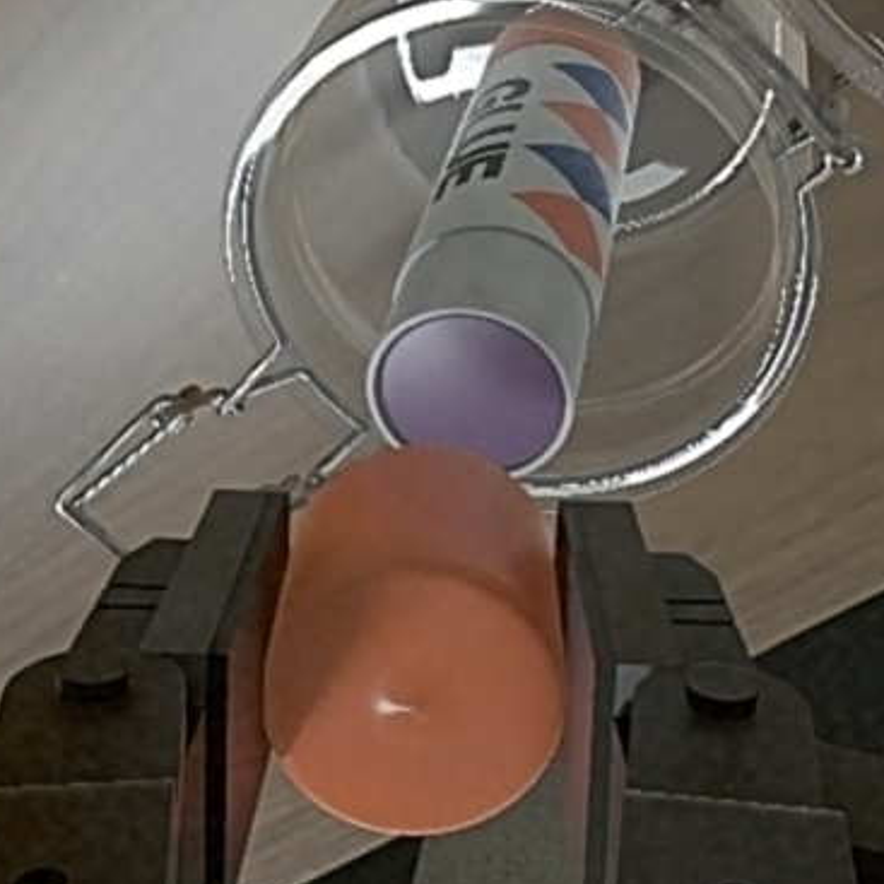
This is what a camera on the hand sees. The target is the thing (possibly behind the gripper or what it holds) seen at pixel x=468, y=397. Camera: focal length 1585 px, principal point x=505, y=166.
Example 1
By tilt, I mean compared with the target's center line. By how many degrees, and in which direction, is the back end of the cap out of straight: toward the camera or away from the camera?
15°, toward the camera
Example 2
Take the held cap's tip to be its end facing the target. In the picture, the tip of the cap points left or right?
left
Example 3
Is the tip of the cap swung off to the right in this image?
No.
